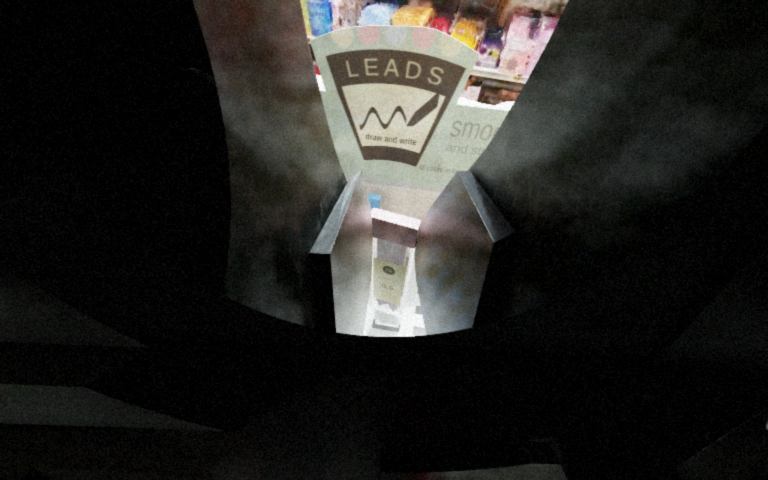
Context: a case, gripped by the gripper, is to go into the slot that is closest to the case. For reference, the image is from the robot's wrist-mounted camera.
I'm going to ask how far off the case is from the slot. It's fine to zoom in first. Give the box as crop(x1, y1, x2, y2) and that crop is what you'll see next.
crop(330, 230, 440, 340)
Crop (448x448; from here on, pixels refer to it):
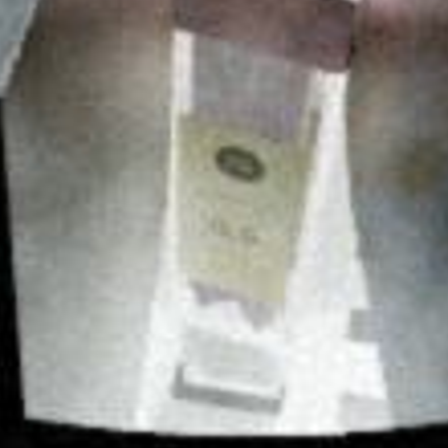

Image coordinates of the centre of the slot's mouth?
(228, 389)

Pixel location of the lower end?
(231, 321)

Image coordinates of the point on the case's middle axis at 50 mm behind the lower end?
(250, 110)

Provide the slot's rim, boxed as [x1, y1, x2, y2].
[171, 363, 285, 415]

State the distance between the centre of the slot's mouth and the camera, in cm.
18.2 cm

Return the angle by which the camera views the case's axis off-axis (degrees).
25°

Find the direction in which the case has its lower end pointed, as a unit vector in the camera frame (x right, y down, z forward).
[-0.03, 0.63, 0.78]

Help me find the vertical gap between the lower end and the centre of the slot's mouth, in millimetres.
28 mm

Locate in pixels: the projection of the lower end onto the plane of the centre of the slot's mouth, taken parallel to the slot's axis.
(226, 388)

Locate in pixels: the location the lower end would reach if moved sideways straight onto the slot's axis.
(233, 323)

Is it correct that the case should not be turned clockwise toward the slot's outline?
Yes

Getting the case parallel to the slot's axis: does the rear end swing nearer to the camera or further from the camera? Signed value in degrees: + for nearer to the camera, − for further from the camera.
3

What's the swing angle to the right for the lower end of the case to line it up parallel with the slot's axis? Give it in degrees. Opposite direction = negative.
1

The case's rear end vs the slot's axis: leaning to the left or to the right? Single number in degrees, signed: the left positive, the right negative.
-1
